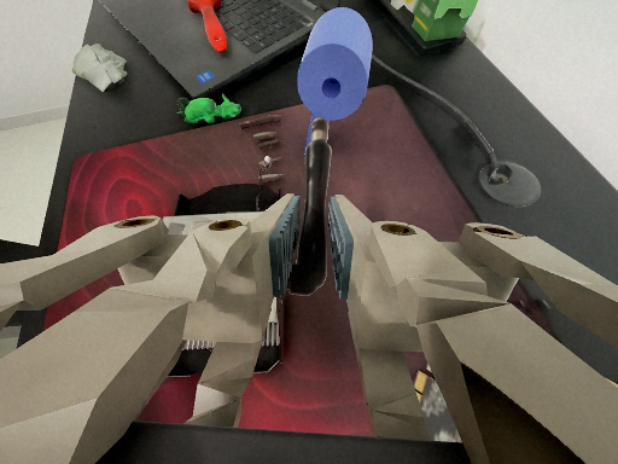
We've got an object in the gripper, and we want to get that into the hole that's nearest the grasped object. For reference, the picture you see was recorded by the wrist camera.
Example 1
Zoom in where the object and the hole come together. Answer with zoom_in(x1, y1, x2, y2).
zoom_in(270, 30, 410, 170)
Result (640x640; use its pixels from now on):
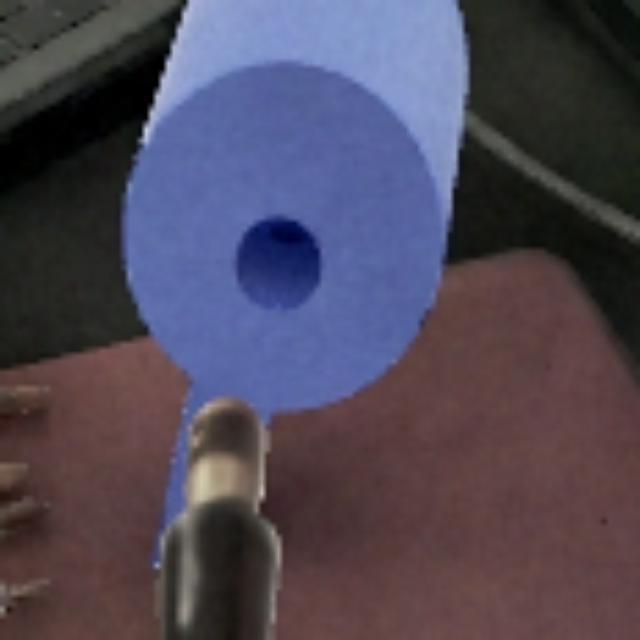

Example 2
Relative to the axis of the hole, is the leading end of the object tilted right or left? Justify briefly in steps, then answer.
Leading end at [228, 425]
30 mm back along its center line: [215, 589]
If it were straight, that would be at [189, 590]
The difference has a component of 25.4 px right
At about 7.52 px/mm, that's 25.4 / 7.52 = 3.4 mm
Its rear end leans asin(3.4 / 30) = 7° that way, so its leading end points left
Final answer: left

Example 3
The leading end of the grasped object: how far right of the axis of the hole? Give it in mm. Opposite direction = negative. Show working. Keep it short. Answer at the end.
Leading end at [228, 425], hole at [278, 266]
Gap along the axis ≈ 36.7 mm
Pushed straight in, it lands at [267, 256]
Its miss has a component of 12.3 px left
Scale that way ≈ 6.26 px/mm
Offset = 12.3 / 6.26 = 2.0 mm
Final answer: -2.0

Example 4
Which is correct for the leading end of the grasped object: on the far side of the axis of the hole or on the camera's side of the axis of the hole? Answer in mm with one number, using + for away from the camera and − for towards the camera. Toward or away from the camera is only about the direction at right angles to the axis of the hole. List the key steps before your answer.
Leading end at [228, 425], hole at [278, 266]
Gap along the axis ≈ 36.7 mm
Pushed straight in, it lands at [267, 256]
Its miss has a component of 7.1 px towards the camera
Scale that way ≈ 6.72 px/mm
Offset = 7.1 / 6.72 = 1.1 mm
Final answer: -1.1

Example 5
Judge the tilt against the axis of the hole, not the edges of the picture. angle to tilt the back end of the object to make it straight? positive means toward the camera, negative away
-2°

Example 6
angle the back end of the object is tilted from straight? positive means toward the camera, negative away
+2°

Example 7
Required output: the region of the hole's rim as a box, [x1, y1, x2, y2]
[234, 216, 322, 312]

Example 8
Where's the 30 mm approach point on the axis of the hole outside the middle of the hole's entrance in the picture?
[247, 402]

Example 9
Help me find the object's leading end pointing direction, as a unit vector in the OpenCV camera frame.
[0.08, -0.93, 0.35]
